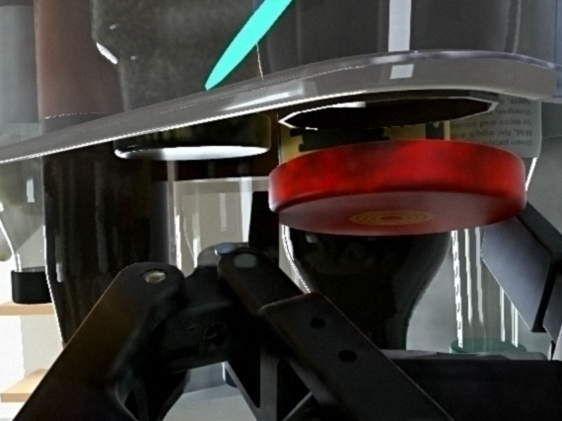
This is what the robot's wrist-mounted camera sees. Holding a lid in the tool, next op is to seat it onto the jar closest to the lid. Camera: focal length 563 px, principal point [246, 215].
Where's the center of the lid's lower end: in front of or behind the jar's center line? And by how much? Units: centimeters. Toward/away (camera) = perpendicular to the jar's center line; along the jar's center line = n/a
Hard to tell from this view: somewhere between 1.30 cm in front and 0.30 cm in front. I'd look again from closer, or from another side.
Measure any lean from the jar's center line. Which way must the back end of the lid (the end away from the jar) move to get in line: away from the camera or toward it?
Away from the camera
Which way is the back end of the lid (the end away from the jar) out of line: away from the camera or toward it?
Toward it
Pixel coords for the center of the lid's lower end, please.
[389, 177]
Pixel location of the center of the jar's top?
[384, 117]
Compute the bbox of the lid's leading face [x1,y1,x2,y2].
[268, 138, 524, 202]
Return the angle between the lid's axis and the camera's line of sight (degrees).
76°
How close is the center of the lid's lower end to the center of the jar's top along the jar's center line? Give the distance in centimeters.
1.64 cm
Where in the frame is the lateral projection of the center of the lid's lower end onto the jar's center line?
[386, 177]
